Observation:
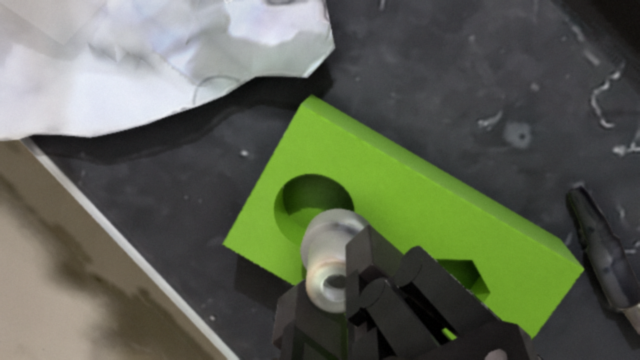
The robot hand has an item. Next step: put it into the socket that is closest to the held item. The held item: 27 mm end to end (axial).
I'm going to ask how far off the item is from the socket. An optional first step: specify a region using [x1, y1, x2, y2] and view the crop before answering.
[220, 130, 450, 360]
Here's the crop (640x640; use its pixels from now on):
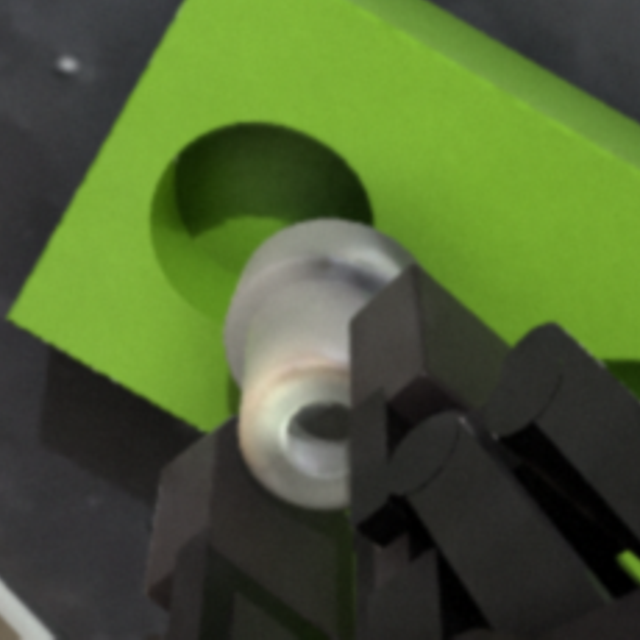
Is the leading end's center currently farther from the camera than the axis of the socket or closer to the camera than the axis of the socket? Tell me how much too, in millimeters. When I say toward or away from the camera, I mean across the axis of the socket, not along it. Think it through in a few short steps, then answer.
Leading end at [337, 309], socket at [261, 229]
Gap along the axis ≈ 2.8 mm
Pushed straight in, it lands at [339, 300]
Its miss has a component of 45.3 px farther from the camera
Scale that way ≈ 9.35 px/mm
Offset = 45.3 / 9.35 = 4.8 mm
Answer: 4.8 mm farther
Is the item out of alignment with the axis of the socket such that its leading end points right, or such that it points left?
Right
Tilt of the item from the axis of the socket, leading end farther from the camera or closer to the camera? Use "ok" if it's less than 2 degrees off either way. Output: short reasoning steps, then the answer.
Leading end at [337, 309]
20 mm back along its center line: [306, 405]
If it were straight, that would be at [322, 380]
The difference has a component of 29.9 px farther from the camera
At about 10.37 px/mm, that's 29.9 / 10.37 = 2.9 mm
Its back end leans asin(2.9 / 20) = 8° that way, so its leading end points closer to the camera
Answer: Closer
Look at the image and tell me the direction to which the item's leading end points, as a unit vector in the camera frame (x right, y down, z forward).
[0.17, -0.35, 0.92]
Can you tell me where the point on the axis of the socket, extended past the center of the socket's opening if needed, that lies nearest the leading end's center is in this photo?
[258, 237]
